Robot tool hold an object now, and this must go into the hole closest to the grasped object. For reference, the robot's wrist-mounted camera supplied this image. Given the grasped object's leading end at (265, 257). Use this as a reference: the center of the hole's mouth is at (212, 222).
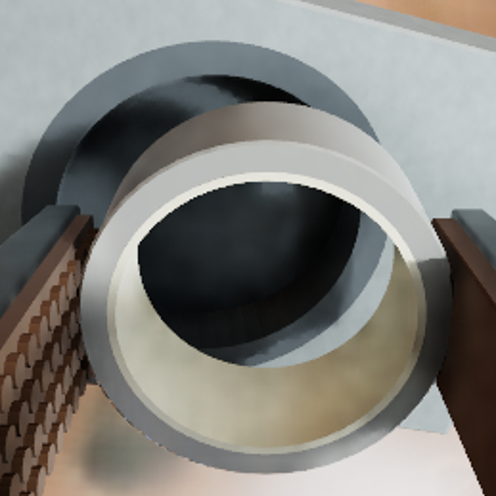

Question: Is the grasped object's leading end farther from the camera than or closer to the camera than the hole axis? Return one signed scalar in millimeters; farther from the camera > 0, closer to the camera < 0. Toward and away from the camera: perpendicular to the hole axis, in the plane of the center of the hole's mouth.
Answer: 2
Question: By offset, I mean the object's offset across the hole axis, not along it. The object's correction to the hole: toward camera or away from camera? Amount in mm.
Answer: Toward camera, 2 mm.
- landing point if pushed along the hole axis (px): (256, 222)
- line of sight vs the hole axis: 27°
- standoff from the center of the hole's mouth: 11 mm
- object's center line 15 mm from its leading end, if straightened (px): (281, 316)
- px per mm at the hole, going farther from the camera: 5.8
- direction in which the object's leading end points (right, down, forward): [0.00, -0.34, 0.94]
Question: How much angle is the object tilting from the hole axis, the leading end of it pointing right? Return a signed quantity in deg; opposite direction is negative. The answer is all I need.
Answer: 6
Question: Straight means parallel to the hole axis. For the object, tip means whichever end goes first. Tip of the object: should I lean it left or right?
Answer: Left.
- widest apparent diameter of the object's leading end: 321 px
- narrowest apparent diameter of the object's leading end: 291 px
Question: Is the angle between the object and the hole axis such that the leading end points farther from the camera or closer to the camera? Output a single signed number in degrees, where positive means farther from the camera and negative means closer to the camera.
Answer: 5
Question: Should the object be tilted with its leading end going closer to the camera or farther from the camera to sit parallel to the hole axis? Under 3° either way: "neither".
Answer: closer
